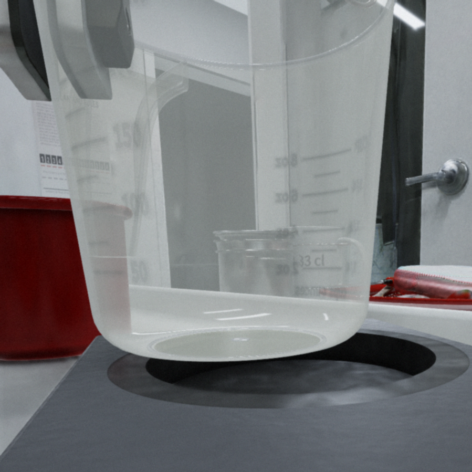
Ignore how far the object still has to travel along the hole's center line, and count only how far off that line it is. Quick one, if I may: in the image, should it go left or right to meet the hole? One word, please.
right
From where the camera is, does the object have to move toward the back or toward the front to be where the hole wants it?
front
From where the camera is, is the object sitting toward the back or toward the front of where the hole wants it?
back
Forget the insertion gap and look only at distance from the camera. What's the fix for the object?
Move it toward the camera.
